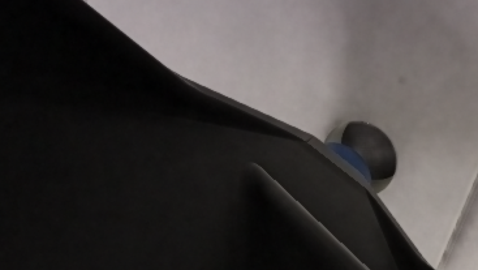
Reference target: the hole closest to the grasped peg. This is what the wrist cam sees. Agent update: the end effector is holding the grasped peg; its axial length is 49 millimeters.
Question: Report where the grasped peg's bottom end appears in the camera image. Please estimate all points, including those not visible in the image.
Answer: (332, 181)
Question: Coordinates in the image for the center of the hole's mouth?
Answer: (357, 160)
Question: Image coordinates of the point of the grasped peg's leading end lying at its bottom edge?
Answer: (330, 218)
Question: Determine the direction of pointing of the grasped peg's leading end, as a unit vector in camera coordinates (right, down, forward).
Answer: [0.35, -0.19, 0.92]
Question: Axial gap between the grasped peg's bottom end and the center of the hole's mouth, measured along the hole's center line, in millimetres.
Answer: 9.5 mm
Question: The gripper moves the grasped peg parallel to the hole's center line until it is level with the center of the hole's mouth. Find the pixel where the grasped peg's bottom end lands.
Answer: (347, 169)
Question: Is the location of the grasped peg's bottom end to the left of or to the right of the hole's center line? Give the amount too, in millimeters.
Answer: Left, 2.2 mm
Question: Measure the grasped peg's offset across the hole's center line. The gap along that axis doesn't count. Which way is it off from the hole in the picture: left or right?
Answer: Left
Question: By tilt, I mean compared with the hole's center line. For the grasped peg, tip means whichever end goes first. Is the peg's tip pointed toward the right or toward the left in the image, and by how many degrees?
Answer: Toward the left, 6°
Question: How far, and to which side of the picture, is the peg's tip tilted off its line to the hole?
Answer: 6° to the left
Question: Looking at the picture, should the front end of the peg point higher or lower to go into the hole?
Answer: higher
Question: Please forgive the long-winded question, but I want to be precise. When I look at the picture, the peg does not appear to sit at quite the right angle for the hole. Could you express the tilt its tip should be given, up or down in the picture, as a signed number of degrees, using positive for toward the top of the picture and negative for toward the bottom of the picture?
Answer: +5°
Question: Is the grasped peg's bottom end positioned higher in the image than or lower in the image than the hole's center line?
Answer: Lower
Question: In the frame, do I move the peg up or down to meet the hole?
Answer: up
